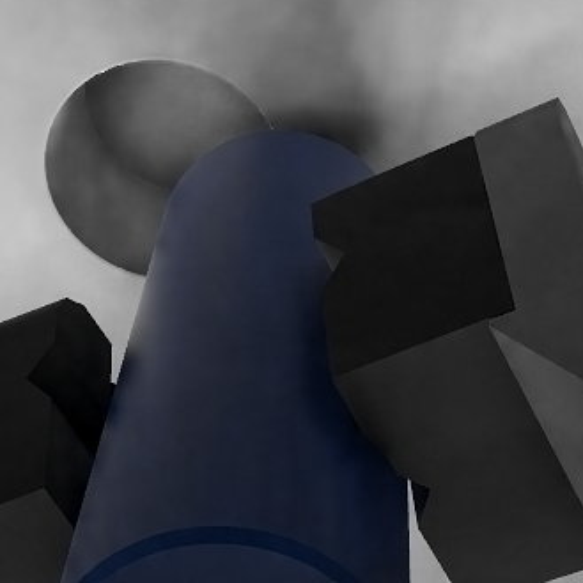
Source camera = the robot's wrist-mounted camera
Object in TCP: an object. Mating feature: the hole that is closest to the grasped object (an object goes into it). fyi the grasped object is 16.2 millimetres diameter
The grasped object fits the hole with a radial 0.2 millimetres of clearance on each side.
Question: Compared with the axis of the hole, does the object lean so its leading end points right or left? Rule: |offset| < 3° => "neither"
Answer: neither
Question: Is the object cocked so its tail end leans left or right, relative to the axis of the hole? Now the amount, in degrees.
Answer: Right, 2°
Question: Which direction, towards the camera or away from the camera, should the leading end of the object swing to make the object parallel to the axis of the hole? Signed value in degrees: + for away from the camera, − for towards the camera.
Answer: -5
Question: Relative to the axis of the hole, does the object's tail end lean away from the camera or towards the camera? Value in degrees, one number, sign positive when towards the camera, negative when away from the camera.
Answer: +5
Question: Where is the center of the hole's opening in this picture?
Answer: [163, 172]
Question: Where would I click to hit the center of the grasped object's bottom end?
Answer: [281, 240]
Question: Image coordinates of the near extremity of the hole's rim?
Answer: [193, 66]
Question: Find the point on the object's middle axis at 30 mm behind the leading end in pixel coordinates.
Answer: [252, 471]
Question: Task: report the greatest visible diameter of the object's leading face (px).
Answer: 241 px
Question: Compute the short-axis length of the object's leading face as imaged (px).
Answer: 220 px
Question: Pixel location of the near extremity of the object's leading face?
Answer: [315, 132]
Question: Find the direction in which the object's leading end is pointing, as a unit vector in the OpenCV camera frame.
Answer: [0.06, -0.29, 0.95]
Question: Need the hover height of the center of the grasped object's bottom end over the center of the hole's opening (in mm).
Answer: 5.5 mm
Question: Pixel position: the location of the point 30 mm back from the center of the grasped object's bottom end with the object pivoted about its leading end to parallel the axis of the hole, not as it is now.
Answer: [221, 505]
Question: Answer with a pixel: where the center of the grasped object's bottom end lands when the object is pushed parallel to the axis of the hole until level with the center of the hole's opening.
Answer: [289, 204]
